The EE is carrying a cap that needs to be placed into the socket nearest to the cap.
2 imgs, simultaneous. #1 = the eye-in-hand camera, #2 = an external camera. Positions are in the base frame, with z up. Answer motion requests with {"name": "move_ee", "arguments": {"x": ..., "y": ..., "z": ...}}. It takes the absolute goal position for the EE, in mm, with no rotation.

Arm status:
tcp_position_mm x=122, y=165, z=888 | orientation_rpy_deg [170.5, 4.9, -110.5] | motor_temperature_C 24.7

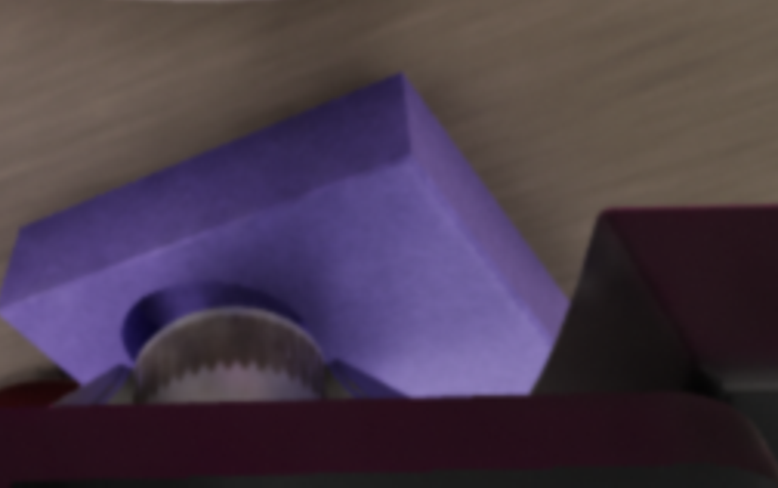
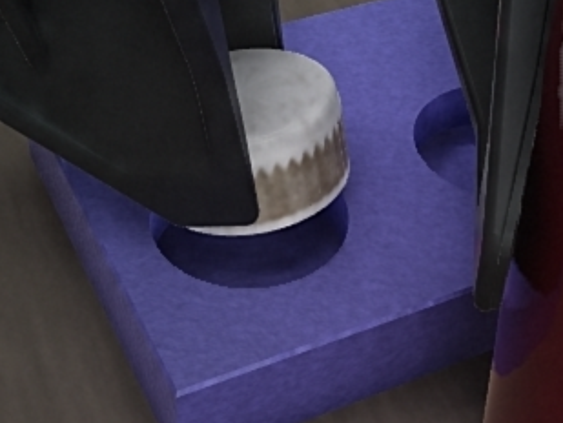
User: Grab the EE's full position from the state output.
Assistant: x=122, y=165, z=888

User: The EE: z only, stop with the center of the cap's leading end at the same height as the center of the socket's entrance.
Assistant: {"name": "move_ee", "arguments": {"x": 122, "y": 165, "z": 882}}

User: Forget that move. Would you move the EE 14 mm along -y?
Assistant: {"name": "move_ee", "arguments": {"x": 122, "y": 151, "z": 888}}
